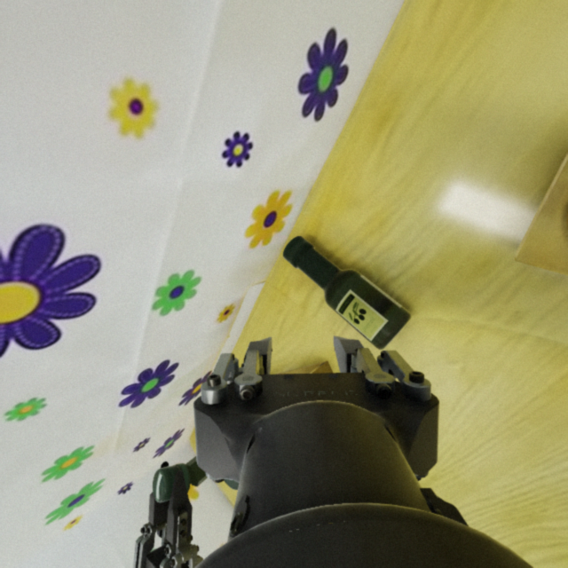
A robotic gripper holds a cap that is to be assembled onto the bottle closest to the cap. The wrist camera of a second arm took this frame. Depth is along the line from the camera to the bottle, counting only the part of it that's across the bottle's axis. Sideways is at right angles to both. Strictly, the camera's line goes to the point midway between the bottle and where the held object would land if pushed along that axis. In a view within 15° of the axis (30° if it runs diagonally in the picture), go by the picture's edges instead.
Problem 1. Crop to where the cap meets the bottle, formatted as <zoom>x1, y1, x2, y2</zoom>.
<zoom>130, 430, 230, 530</zoom>
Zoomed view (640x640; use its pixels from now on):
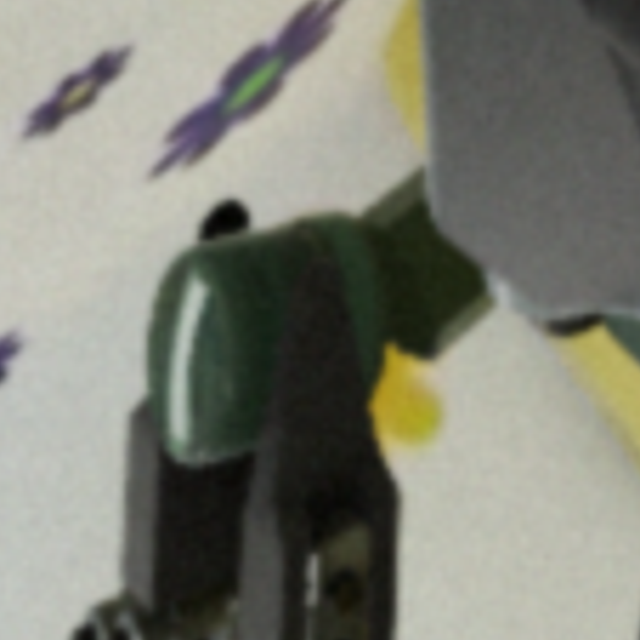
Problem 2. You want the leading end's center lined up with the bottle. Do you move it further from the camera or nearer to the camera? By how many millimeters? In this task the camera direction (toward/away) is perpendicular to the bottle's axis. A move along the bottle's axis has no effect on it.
Can't tell exactly from this view: probably between 11.0 mm nearer and 1.0 mm nearer. A closer look or another angle would help.
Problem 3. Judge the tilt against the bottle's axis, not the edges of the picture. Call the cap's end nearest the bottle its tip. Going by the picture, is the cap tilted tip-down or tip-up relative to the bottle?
tip-down
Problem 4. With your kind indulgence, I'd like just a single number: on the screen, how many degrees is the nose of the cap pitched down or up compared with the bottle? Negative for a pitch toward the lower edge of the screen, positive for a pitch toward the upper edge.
-22.3°
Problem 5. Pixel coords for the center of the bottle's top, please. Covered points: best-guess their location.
[391, 290]
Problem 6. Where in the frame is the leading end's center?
[347, 313]
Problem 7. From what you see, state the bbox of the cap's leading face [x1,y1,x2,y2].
[301, 209, 395, 420]
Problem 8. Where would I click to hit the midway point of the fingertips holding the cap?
[270, 228]
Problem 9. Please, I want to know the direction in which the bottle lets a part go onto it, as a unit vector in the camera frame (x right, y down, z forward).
[0.61, -0.21, 0.77]
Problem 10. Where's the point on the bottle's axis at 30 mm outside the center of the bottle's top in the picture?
[236, 419]
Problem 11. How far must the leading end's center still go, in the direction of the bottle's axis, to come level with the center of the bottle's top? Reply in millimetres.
6.6 mm
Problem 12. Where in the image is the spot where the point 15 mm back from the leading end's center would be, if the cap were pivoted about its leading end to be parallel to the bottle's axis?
[269, 376]
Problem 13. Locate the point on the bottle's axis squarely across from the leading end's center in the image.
[359, 317]
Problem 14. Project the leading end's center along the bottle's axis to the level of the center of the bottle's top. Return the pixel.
[379, 286]
